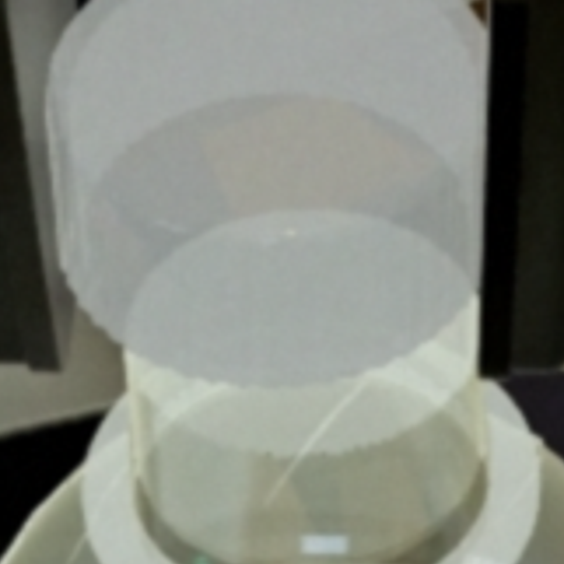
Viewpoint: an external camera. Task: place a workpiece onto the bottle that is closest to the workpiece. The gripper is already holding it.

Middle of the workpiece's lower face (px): x=275, y=227
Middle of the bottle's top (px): x=303, y=327
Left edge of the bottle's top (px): x=121, y=337
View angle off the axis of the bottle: 47.0°
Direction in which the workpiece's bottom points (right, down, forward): [0.05, 0.58, 0.81]
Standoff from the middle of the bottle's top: 0.46 cm
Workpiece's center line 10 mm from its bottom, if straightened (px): x=269, y=107
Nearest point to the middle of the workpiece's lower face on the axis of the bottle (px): x=300, y=275
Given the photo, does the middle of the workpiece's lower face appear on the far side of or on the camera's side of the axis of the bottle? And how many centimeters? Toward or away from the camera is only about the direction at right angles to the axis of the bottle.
0.49 cm to the far side
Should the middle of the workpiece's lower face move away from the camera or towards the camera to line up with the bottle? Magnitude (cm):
0.49 cm towards
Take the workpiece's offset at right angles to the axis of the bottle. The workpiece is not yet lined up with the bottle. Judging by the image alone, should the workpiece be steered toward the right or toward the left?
Toward the right
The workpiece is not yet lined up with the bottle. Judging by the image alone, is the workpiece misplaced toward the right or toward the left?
Toward the left
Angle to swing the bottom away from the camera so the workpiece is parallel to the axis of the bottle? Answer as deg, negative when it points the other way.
-3.6
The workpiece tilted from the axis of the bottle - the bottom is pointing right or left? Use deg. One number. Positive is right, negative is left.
-0.9
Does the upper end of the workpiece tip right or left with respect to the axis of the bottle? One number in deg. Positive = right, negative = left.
0.9
